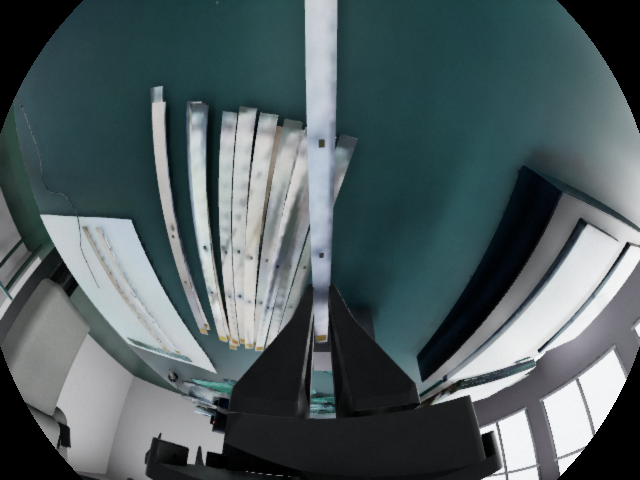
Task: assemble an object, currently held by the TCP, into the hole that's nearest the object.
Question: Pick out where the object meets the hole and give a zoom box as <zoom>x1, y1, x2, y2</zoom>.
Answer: <zoom>270, 270, 370, 370</zoom>
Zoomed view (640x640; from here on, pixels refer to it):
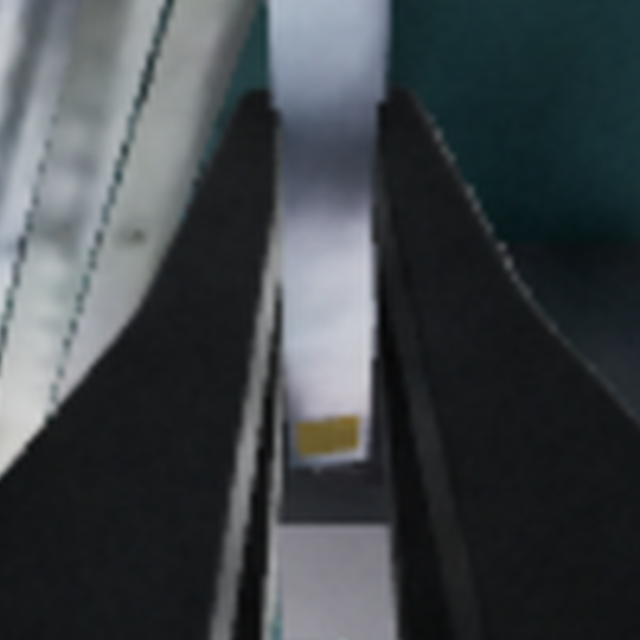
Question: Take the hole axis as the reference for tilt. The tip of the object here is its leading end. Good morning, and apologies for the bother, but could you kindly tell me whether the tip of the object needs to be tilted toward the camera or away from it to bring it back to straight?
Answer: Toward
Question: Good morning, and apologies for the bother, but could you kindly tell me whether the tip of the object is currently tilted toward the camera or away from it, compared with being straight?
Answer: Away
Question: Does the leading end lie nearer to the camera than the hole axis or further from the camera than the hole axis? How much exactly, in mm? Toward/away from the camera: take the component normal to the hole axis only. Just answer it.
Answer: 0 mm
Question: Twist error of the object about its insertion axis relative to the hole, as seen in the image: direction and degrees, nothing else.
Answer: counterclockwise 9°
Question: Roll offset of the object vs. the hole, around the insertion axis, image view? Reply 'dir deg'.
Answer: ccw 9
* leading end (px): x=327, y=459
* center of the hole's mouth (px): x=359, y=475
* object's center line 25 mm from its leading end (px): x=328, y=363
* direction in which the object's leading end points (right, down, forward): [0.00, 0.76, 0.65]
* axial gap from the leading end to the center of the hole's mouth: 4 mm
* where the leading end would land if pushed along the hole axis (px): x=327, y=473
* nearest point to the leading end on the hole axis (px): x=359, y=460
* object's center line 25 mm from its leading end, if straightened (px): x=327, y=351
